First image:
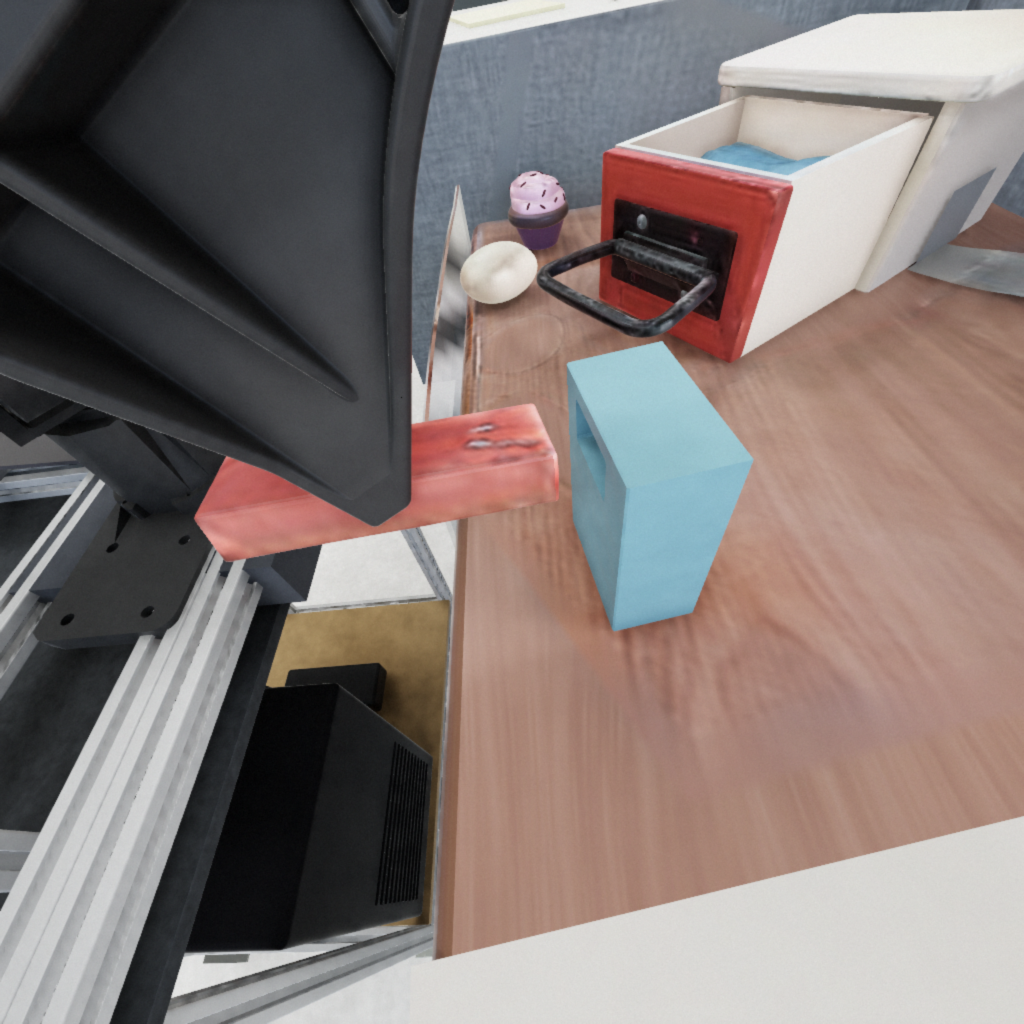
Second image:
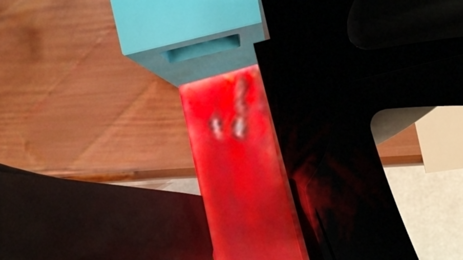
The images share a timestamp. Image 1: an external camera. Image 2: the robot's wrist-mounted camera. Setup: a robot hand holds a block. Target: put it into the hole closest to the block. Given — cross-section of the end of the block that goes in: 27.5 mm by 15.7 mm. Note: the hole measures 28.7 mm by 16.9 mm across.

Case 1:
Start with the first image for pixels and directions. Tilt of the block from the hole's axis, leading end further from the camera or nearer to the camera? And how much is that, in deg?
Further, 2.5°

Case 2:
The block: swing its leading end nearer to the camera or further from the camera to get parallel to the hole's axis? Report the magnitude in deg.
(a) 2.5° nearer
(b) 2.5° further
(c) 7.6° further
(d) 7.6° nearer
a

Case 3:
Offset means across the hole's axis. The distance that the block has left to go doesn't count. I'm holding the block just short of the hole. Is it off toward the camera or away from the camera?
It's off toward the camera.

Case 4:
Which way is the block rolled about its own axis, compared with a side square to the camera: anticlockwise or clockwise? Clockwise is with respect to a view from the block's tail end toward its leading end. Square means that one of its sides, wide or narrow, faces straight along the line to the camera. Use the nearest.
Clockwise

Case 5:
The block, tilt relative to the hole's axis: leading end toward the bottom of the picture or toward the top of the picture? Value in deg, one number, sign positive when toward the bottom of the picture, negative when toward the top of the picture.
2.9

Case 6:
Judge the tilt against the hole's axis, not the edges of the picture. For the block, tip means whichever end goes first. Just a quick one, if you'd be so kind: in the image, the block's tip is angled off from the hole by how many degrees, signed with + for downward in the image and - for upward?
+2.9°

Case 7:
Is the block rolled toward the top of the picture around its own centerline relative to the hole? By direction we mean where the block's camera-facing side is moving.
Yes

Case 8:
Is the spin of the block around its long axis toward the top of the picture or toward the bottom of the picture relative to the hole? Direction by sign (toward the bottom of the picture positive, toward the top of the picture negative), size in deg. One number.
-9.3
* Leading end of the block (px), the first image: [547, 449]
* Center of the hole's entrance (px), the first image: [589, 449]
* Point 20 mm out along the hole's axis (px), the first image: [524, 464]
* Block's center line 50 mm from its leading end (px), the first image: [364, 482]
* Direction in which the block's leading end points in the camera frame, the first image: [0.98, -0.18, 0.07]
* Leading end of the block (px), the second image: [222, 78]
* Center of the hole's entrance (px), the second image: [202, 49]
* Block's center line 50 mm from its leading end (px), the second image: [255, 225]
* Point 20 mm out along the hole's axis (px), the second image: [214, 102]
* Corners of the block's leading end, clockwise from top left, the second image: [176, 84], [259, 61], [264, 72], [193, 91]
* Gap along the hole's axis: 13.7 mm
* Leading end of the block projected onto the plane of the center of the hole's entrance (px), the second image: [213, 38]
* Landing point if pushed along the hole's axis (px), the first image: [595, 438]

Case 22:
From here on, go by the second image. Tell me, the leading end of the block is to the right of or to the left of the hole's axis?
Right
